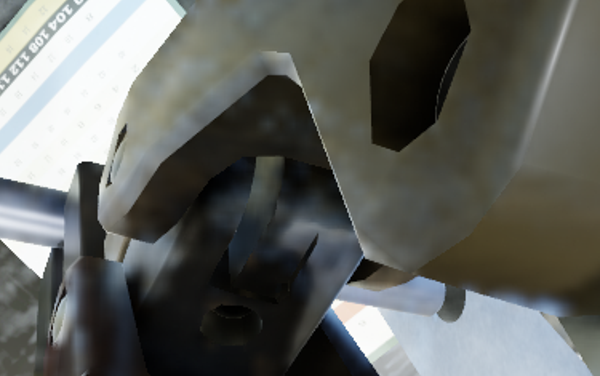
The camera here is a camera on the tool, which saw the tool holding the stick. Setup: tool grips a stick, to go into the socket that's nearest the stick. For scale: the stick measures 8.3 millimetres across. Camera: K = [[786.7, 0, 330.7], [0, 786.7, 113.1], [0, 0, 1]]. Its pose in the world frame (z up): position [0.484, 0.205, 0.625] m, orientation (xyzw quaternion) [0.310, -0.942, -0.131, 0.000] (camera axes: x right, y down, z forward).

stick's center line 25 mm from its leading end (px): [311, 269]
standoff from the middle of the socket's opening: 3.1 mm
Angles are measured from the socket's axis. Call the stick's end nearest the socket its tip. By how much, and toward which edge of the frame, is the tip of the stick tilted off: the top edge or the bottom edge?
12° toward the bottom edge
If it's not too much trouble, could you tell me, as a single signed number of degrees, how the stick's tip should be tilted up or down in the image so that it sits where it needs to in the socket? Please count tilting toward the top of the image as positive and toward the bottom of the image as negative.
+12°
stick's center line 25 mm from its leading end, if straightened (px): [309, 302]
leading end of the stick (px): [433, 294]
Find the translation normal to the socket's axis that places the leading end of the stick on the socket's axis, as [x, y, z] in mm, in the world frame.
[0.1, -0.1, -0.2]
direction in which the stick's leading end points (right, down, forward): [0.87, 0.26, 0.42]
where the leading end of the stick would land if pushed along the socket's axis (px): [447, 293]
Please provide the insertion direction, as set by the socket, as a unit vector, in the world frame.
[-0.78, -0.36, -0.51]
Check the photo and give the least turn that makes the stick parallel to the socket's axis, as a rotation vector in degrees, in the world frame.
[-3, -7, 9]
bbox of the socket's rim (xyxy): [429, 261, 465, 322]
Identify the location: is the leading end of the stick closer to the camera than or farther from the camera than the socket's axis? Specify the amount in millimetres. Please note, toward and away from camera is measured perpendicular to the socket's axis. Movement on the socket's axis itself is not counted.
0.1 mm closer
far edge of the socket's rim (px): [429, 293]
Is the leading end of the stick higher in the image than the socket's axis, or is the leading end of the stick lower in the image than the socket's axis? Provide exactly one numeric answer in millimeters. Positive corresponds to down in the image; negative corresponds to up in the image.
0.2
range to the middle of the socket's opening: 14.9 cm
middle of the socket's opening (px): [447, 292]
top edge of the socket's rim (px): [444, 261]
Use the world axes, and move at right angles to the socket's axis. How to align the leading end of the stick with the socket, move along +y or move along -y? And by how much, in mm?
0.1 mm -y
